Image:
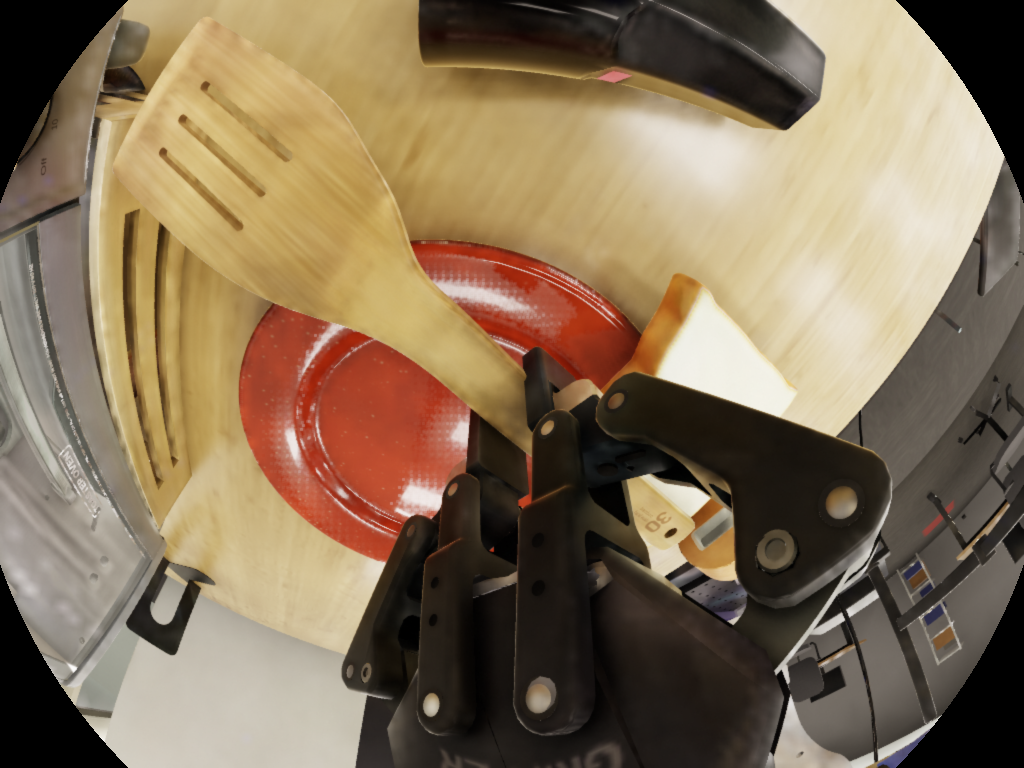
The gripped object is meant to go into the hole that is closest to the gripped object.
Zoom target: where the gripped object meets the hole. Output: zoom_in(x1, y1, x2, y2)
zoom_in(580, 440, 750, 610)
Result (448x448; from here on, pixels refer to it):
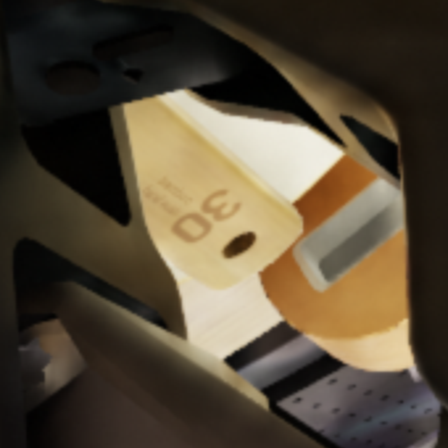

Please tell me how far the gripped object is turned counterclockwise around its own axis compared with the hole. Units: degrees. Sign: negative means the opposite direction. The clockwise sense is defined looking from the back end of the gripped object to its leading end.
0

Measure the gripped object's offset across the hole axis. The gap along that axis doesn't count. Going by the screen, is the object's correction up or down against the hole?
The correction is up on the screen.

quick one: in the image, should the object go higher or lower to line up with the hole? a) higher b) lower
a

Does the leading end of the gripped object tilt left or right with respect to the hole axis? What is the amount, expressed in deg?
0°

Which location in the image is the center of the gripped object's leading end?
(261, 253)

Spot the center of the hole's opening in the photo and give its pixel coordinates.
(359, 227)

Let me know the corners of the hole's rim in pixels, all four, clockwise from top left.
(297, 247), (394, 167), (424, 206), (323, 287)

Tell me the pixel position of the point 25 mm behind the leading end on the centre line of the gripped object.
(214, 215)

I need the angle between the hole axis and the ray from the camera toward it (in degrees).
28

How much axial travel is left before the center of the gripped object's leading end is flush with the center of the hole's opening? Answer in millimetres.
21.4 mm

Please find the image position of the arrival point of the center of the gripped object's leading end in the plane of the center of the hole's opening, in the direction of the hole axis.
(295, 282)

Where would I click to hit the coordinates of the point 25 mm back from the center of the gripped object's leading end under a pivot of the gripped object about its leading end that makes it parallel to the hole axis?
(213, 213)

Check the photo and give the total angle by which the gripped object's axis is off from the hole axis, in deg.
1
